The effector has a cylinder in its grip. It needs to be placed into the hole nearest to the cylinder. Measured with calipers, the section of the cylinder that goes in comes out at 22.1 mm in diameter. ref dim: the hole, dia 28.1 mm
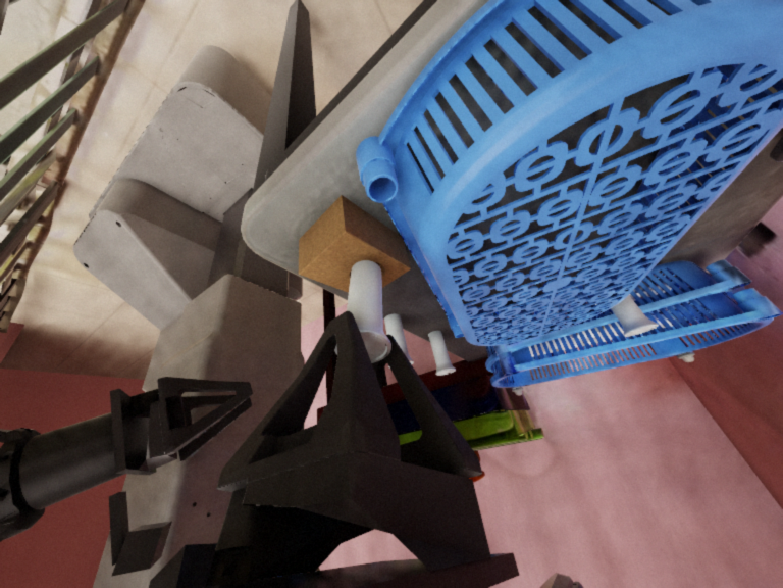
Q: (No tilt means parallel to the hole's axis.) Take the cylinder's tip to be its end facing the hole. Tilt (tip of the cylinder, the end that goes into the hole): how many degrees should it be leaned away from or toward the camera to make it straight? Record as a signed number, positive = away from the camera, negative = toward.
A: -15°
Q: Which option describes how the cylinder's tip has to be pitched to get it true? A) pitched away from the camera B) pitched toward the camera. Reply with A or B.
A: B
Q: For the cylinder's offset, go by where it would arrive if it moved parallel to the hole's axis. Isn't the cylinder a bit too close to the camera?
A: Yes
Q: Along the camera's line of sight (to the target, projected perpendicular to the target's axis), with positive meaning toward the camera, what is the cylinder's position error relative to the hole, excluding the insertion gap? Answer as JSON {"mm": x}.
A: {"mm": 8.6}
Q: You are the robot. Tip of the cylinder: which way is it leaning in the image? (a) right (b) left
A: a
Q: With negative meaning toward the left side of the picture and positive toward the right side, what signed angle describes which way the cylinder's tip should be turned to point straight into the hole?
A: -7°
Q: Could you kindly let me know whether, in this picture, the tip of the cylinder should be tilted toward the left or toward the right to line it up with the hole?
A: The tip should be tilted toward the left.
